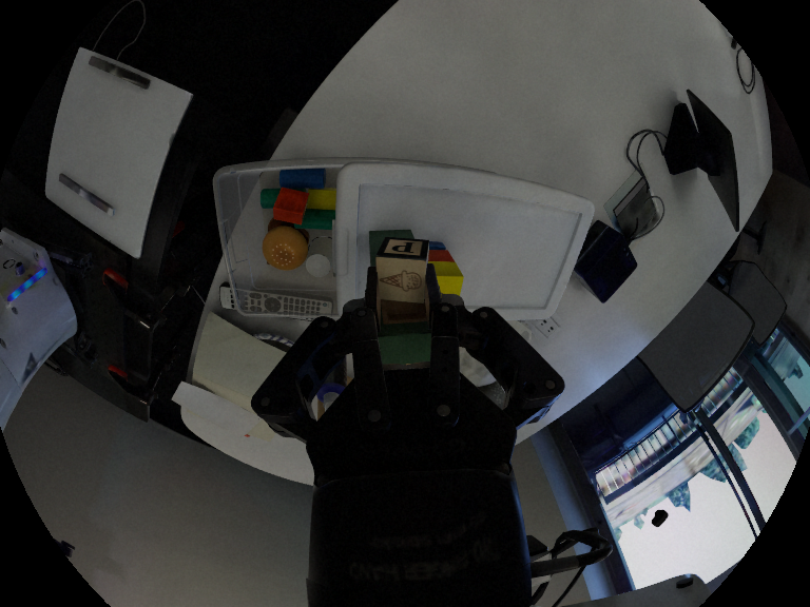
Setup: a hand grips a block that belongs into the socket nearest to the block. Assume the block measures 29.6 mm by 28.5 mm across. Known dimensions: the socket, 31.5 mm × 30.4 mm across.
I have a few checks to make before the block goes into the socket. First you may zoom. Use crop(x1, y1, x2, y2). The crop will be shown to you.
crop(330, 220, 460, 350)
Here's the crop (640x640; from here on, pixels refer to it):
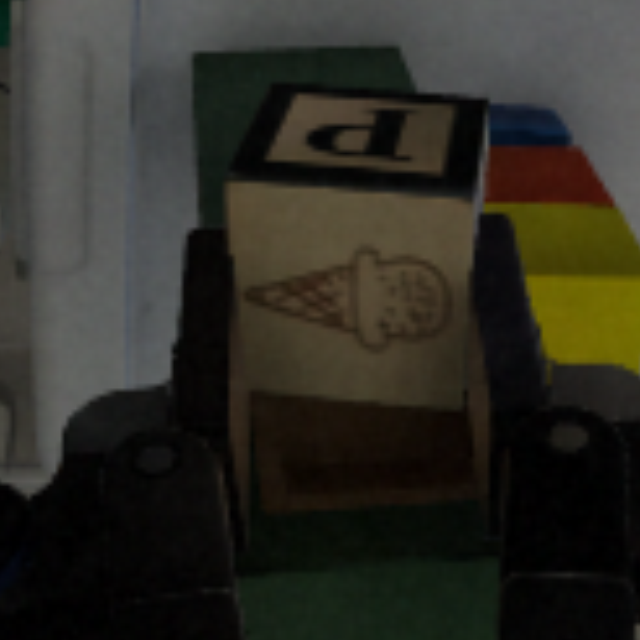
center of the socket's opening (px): [389, 421]
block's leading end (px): [362, 342]
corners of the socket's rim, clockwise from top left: [268, 367], [478, 355], [523, 480], [286, 496]
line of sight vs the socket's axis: 54 degrees
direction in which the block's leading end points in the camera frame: [-0.02, 0.81, 0.58]
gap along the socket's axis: 13 mm
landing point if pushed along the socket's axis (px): [360, 421]
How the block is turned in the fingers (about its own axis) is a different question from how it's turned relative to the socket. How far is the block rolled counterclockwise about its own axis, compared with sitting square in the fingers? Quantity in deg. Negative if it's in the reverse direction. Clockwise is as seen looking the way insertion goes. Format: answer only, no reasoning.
-10
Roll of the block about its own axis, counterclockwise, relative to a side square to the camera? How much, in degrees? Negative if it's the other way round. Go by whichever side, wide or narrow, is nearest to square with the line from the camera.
-8
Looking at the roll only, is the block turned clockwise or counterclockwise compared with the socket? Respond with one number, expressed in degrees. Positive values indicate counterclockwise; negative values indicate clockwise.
-16
